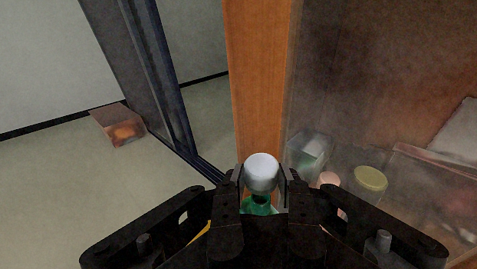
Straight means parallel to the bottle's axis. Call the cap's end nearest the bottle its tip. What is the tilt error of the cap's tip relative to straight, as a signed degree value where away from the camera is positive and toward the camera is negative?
+6°
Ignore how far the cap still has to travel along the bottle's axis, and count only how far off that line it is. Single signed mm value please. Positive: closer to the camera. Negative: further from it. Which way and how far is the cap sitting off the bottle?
8.1
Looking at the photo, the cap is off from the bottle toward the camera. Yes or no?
Yes
